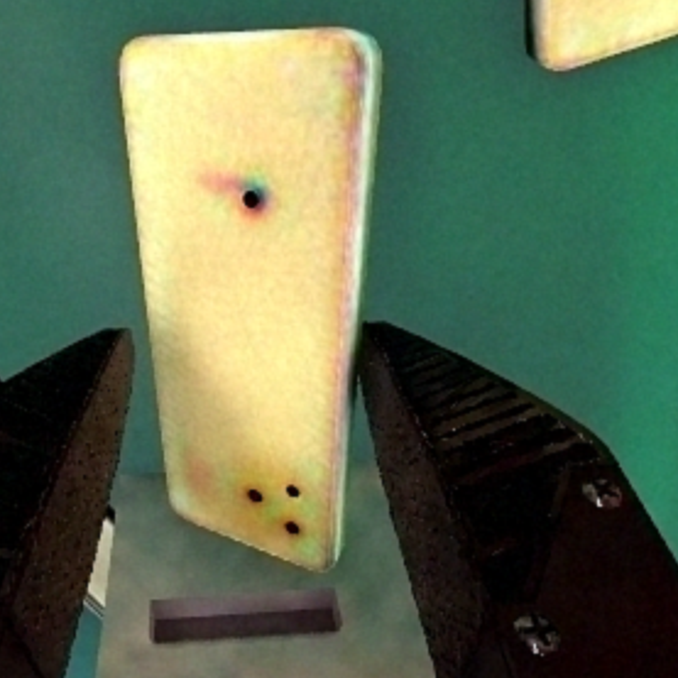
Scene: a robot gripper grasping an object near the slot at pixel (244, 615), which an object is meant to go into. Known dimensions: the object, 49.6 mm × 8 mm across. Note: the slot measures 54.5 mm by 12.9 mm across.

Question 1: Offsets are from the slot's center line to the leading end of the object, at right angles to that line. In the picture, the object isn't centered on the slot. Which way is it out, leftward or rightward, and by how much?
Rightward, 2.4 mm
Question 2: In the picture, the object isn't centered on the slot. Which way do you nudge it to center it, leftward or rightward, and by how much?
Leftward, 2.4 mm
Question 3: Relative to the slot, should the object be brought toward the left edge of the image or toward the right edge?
It should be brought toward the left edge.
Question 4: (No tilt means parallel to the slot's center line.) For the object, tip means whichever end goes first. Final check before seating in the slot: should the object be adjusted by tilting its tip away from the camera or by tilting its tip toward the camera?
It should be adjusted by tilting its tip 9° away from the camera.
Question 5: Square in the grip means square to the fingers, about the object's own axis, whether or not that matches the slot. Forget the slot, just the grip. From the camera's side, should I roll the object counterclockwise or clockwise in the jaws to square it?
counterclockwise
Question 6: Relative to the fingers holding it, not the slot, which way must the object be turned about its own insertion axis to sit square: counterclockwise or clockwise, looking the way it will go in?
Counterclockwise
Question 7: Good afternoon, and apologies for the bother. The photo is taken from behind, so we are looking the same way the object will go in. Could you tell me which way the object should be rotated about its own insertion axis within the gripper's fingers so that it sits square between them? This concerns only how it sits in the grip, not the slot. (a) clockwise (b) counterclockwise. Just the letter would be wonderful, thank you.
b
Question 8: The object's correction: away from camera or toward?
Toward the camera.
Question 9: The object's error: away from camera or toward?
Away from the camera.
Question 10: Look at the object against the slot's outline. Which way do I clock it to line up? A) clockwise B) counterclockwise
B
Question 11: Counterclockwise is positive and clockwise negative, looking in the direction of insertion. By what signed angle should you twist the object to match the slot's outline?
+32°
